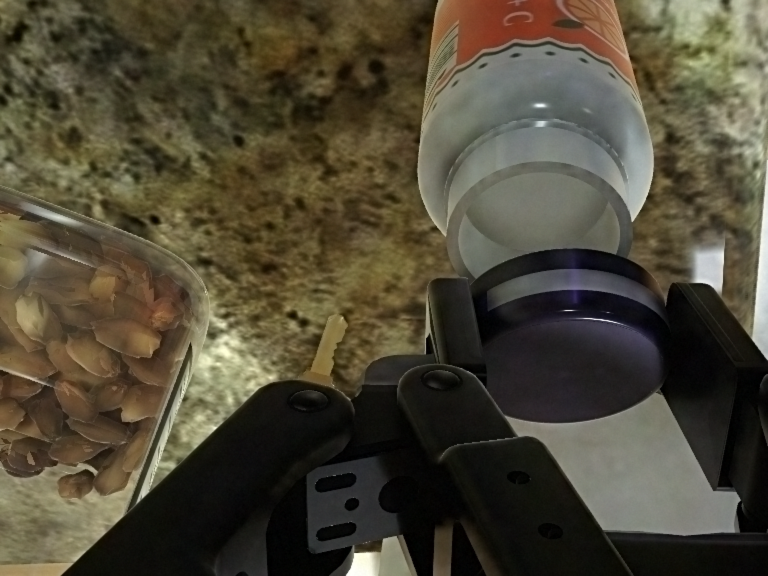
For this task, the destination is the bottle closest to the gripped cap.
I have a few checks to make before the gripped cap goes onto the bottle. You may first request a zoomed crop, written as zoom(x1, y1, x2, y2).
zoom(338, 50, 768, 480)
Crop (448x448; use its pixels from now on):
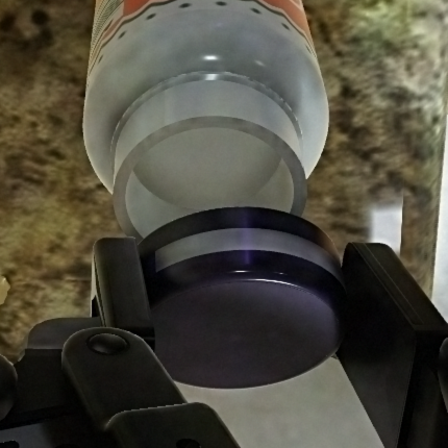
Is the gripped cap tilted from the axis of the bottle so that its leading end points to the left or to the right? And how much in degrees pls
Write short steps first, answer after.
Leading end at (229, 272)
10 mm back along its center line: (234, 317)
If it were straight, that would be at (233, 308)
The difference has a component of 0.7 px to the right
At about 5.63 px/mm, that's 0.7 / 5.63 = 0.1 mm
Its back end leans asin(0.1 / 10) = 1° that way, so its leading end points to the left
=> 1° left
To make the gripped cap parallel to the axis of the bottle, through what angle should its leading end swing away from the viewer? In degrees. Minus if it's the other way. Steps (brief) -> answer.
If it were straight, the gripped cap would be seen about 41° from end-on
It's seen about 54° from end-on
Its back end leans 54 - 41 = 13° away from the viewer, so its leading end points toward the viewer
=> 13
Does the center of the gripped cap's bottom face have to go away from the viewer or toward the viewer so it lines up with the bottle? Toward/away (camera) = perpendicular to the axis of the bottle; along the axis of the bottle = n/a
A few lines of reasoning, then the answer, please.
Leading end at (229, 272), bottle at (208, 198)
Gap along the axis ≈ 7.6 mm
Pushed straight on, it lands at (227, 246)
Its miss has a component of 49.9 px away from the viewer
Scale that way ≈ 4.14 px/mm
Offset = 49.9 / 4.14 = 12.1 mm
=> Toward
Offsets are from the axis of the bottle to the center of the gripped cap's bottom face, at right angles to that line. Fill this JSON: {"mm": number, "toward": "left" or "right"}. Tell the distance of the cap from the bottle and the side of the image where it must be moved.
{"mm": 2.8, "toward": "left"}
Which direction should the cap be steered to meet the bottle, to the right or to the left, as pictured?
It should be steered to the left.
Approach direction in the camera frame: [0.09, -0.63, 0.77]
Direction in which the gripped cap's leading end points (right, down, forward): [0.04, -0.79, 0.61]
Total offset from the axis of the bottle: 12.4 mm
